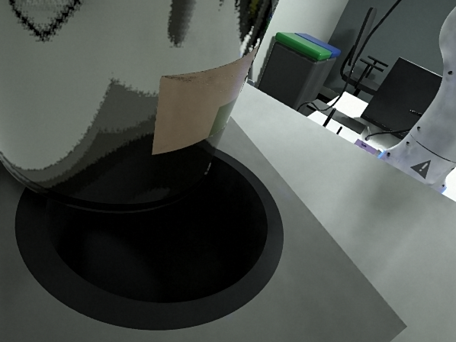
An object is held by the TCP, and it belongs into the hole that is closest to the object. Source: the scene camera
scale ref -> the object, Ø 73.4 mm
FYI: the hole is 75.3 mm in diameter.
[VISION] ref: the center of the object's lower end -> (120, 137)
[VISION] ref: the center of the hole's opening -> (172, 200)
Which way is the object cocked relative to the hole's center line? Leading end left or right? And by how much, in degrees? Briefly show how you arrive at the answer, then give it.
Leading end at (120, 137)
30 mm back along its center line: (127, 64)
If it were straight, that would be at (123, 60)
The difference has a component of 5.0 px right
At about 3.47 px/mm, that's 5.0 / 3.47 = 1.4 mm
Its upper end leans asin(1.4 / 30) = 3° that way, so its leading end points left
Final answer: left, 3°

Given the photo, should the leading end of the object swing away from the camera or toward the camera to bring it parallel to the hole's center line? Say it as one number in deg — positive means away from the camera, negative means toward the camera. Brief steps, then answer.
If it were straight, the object would be seen about 56° from end-on
It's seen about 50° from end-on
Its upper end leans 56 - 50 = 6° toward the camera, so its leading end points away from the camera
Final answer: -6

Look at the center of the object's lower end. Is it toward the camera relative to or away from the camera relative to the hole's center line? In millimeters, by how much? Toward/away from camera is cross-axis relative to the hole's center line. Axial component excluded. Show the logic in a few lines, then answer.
Leading end at (120, 137), hole at (172, 200)
Gap along the axis ≈ 6.6 mm
Pushed straight in, it lands at (120, 150)
Its miss has a component of 43.6 px away from the camera
Scale that way ≈ 1.69 px/mm
Offset = 43.6 / 1.69 = 25.8 mm
Final answer: away, 25.8 mm

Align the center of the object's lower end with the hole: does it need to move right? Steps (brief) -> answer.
Leading end at (120, 137), hole at (172, 200)
Gap along the axis ≈ 6.6 mm
Pushed straight in, it lands at (120, 150)
Its miss has a component of 57.8 px left
Scale that way ≈ 2.75 px/mm
Offset = 57.8 / 2.75 = 21.0 mm
Final answer: yes

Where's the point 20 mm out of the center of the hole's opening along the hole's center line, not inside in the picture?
(182, 157)

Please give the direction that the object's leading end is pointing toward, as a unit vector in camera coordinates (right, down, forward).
[-0.38, 0.66, 0.65]
